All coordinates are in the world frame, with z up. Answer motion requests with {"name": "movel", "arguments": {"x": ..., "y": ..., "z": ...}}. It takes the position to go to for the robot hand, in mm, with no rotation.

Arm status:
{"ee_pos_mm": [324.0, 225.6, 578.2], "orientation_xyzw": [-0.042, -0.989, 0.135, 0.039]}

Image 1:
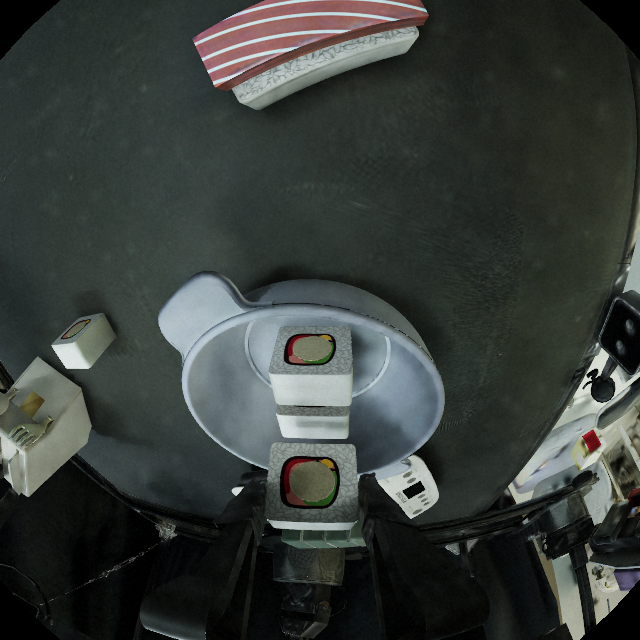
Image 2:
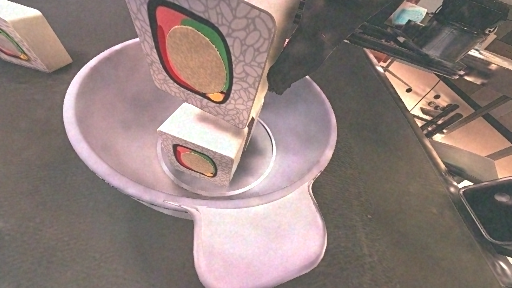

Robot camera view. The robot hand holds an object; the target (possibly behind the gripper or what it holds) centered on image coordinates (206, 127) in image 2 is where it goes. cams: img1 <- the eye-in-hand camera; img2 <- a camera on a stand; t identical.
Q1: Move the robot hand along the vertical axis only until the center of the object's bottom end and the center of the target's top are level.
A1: {"name": "movel", "arguments": {"x": 324.0, "y": 225.6, "z": 576.1}}
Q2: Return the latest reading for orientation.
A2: [-0.042, -0.989, 0.135, 0.039]
